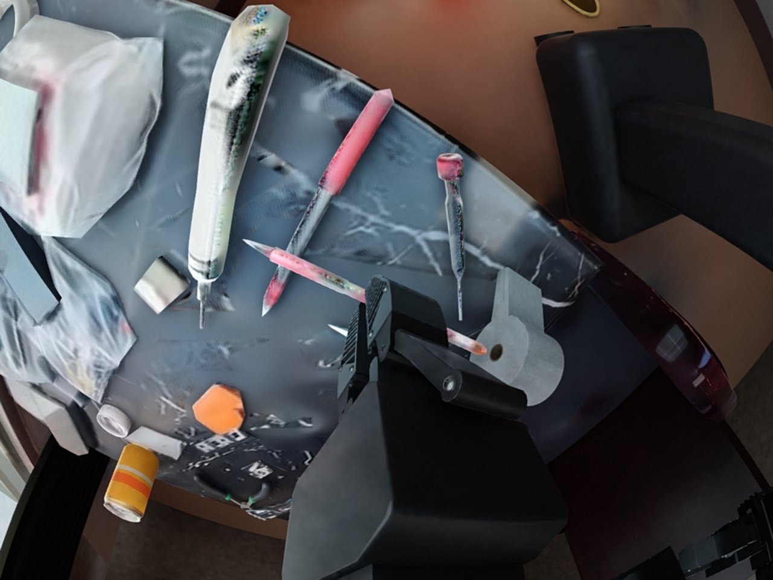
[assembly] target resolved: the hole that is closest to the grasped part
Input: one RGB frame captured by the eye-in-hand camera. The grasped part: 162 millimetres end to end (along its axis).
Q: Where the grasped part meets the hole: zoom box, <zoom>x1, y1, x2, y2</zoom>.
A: <zoom>440, 310, 540, 410</zoom>
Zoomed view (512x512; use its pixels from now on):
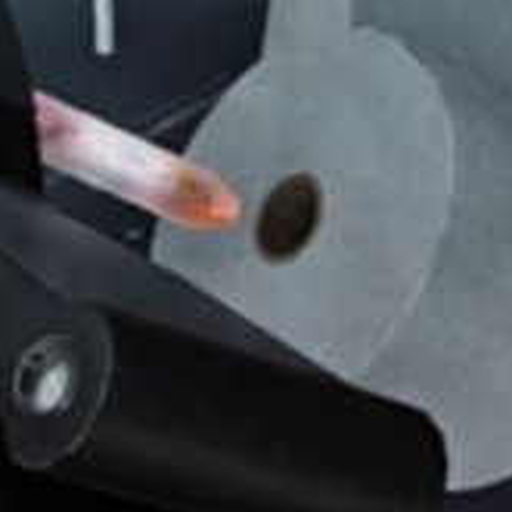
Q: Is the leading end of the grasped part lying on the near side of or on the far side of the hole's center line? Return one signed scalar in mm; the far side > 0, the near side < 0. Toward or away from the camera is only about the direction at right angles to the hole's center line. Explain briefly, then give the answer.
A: Leading end at (230, 213), hole at (288, 217)
Gap along the axis ≈ 6.2 mm
Pushed straight in, it lands at (264, 228)
Its miss has a component of 17.1 px to the far side
Scale that way ≈ 5.12 px/mm
Offset = 17.1 / 5.12 = 3.3 mm
Answer: 3.3
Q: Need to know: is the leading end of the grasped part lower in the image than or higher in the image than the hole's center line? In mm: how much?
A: 2.5 mm lower
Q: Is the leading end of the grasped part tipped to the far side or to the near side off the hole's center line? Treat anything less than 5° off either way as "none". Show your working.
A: Leading end at (230, 213)
20 mm back along its center line: (98, 154)
If it were straight, that would be at (111, 159)
The difference has a component of 16.7 px to the far side
At about 4.75 px/mm, that's 16.7 / 4.75 = 3.5 mm
Its rear end leans asin(3.5 / 20) = 10° that way, so its leading end points to the near side
Answer: Near side
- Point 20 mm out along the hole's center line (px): (173, 165)
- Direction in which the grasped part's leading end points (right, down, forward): [0.89, 0.42, 0.17]
